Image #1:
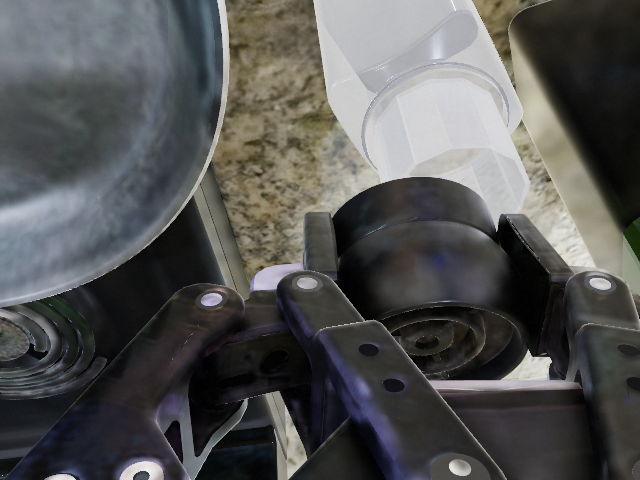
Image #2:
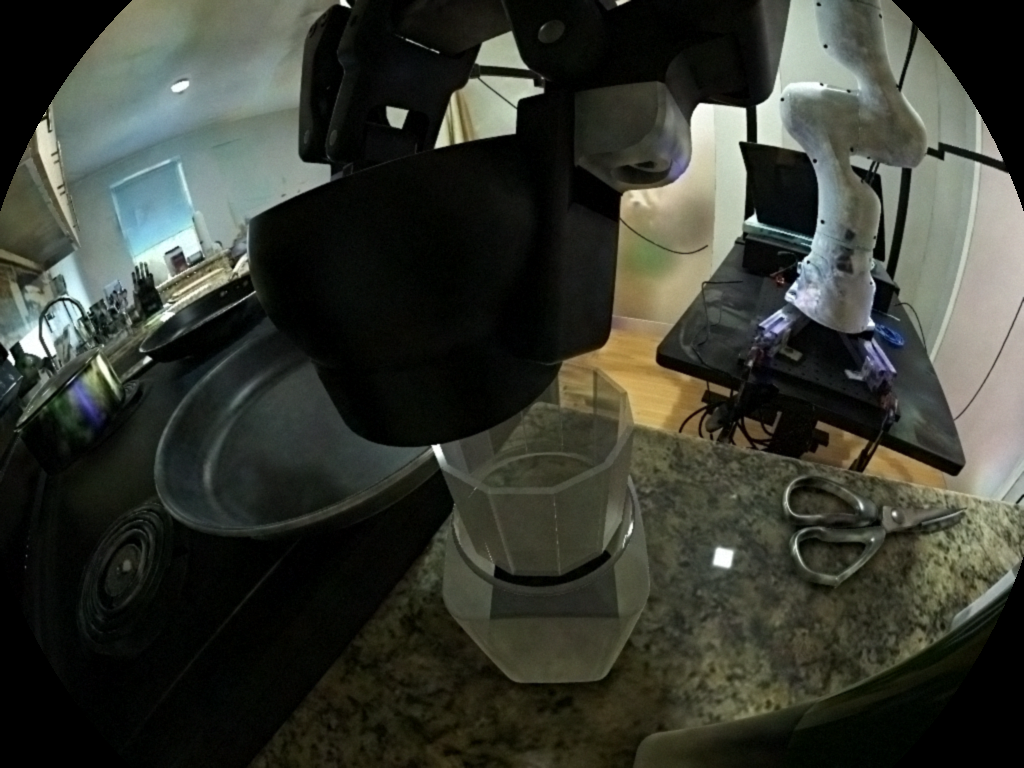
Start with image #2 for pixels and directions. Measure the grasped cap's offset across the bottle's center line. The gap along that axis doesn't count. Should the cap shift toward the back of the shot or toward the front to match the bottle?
Toward the front
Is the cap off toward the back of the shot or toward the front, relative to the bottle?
Toward the back
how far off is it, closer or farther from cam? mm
farther, 8.5 mm
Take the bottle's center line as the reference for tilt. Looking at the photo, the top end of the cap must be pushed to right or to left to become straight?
right
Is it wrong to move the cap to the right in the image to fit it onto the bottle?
No
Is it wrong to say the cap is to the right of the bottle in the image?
Yes
